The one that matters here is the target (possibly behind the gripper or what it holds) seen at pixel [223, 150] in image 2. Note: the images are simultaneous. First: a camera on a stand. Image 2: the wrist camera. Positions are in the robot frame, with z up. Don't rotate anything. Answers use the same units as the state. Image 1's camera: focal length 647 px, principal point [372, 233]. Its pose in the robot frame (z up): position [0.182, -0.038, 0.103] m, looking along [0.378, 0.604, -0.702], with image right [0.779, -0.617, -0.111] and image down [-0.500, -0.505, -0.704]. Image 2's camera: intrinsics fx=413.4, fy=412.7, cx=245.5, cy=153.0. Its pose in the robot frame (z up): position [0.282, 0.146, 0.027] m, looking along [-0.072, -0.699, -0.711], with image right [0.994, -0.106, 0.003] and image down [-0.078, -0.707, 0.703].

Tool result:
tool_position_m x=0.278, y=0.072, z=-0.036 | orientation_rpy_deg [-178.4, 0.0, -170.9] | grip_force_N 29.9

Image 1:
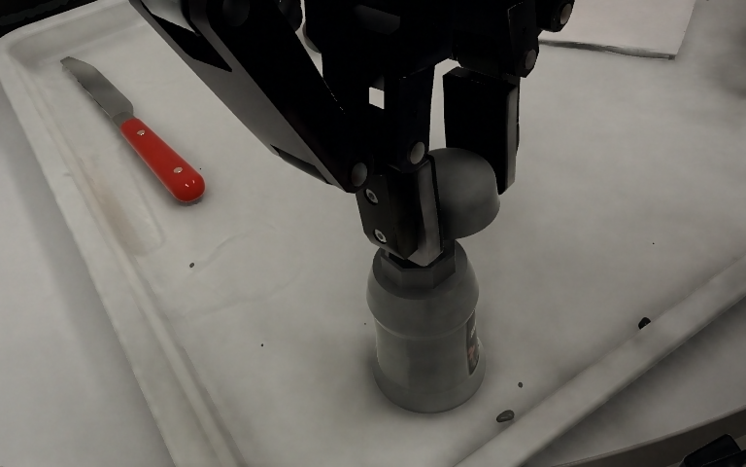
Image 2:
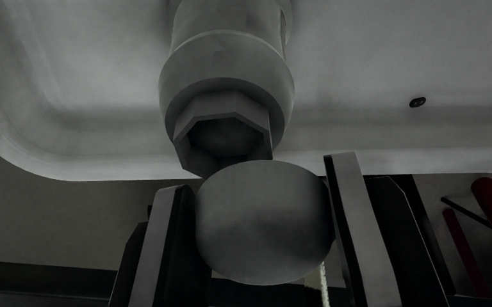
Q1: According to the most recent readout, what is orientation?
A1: [-178.4, 0.0, -170.9]

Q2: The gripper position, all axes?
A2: x=0.278, y=0.072, z=-0.036

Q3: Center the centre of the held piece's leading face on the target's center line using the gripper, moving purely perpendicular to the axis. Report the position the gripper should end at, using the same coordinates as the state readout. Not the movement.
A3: x=0.269, y=0.077, z=-0.036

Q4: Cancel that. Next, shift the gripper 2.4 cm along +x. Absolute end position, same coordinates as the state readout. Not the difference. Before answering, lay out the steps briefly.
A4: Now at x=0.278, y=0.072, z=-0.036
Move by x=0.024, y=0.000, z=0.000
x: 0.278 + 0.024 = 0.302
y: 0.072 + 0.000 = 0.072
z: -0.036 + 0.000 = -0.036
Answer: x=0.302, y=0.072, z=-0.036
